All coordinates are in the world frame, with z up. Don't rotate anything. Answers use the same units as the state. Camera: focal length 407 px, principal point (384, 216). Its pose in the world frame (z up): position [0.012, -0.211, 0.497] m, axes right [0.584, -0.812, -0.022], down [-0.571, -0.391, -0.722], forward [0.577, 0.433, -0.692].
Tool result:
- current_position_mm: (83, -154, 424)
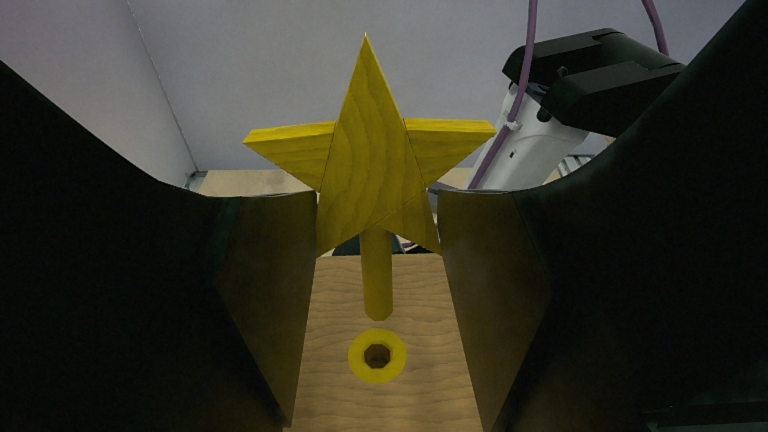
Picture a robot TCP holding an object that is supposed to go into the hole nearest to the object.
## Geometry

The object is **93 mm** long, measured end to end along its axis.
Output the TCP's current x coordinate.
83 mm

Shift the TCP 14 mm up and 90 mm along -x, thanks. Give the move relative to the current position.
(-90, 0, 14)

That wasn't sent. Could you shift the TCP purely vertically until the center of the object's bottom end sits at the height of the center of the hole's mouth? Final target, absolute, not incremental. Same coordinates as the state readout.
(83, -154, 394)
